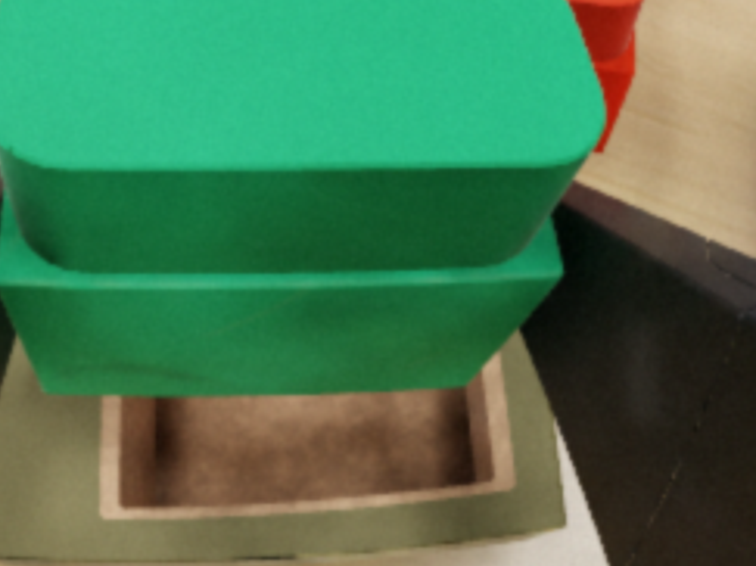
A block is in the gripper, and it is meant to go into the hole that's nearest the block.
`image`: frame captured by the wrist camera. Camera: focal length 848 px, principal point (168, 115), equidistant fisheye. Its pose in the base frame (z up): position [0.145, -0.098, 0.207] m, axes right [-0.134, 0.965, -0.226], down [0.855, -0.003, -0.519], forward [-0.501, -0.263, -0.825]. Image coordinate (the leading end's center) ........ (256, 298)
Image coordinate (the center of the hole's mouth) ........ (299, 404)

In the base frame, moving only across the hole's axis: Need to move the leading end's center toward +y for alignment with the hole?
yes
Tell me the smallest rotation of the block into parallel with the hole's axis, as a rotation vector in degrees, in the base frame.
[12, 6, 0]
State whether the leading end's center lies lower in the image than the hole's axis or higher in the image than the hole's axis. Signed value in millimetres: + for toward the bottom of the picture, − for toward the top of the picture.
-10
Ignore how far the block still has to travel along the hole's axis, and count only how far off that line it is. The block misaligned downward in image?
No
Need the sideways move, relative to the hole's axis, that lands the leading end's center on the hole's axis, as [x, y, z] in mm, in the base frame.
[9.2, 4.5, 0.0]
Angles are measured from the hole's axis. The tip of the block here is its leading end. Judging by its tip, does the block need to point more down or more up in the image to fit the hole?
up
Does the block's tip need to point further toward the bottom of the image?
No
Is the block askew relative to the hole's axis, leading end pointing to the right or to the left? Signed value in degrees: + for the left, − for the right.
12
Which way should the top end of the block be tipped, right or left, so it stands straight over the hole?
It should be tipped left.
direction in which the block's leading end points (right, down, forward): [0.01, 0.60, 0.80]
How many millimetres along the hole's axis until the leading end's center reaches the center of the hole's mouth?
Can't tell exactly when looking along the axis: roughly 26 to 43 mm. A look from the side would help.
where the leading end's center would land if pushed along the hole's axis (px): (279, 355)
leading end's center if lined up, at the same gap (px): (280, 358)
